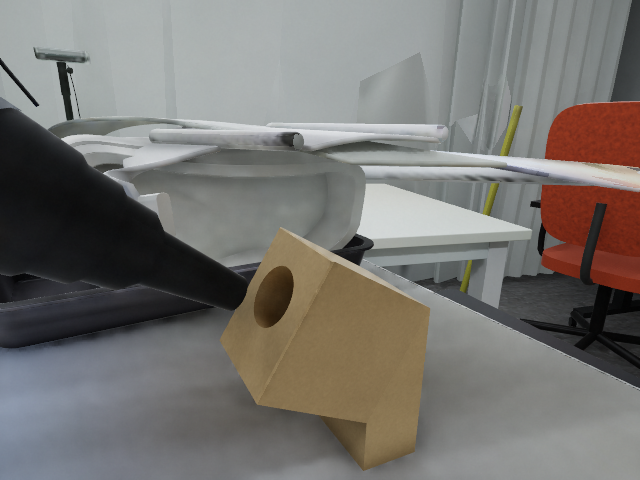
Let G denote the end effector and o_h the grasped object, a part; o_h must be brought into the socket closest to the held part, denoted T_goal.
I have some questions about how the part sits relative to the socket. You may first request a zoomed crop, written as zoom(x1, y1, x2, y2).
zoom(0, 90, 390, 480)
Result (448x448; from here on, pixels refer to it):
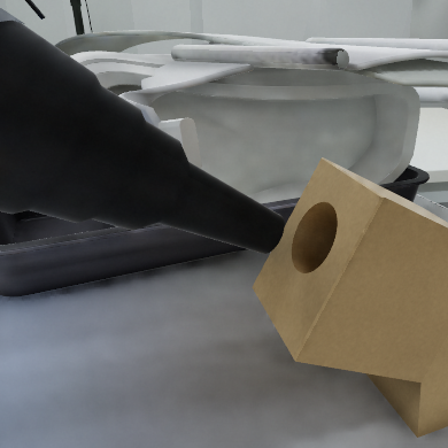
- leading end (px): x=270, y=233
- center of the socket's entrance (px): x=313, y=236
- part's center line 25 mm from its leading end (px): x=175, y=192
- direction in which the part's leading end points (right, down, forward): [0.66, 0.42, 0.62]
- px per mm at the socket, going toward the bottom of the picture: 4.1
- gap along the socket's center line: 9.1 mm
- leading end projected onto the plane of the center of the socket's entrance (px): x=301, y=244
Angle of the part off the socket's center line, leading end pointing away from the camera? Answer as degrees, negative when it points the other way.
3.9
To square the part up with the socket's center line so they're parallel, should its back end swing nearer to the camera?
no
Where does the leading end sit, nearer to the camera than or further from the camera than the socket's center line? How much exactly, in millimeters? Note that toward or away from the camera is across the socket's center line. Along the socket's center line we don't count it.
4.1 mm further
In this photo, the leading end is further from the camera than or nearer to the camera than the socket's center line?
further
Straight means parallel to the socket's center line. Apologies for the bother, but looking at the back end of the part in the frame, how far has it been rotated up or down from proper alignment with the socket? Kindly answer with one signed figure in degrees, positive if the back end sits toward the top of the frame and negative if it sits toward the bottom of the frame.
+3.3°
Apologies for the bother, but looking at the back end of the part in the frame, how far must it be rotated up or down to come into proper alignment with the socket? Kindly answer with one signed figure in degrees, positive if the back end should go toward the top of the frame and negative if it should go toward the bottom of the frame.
-3.3°
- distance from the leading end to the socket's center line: 5.0 mm
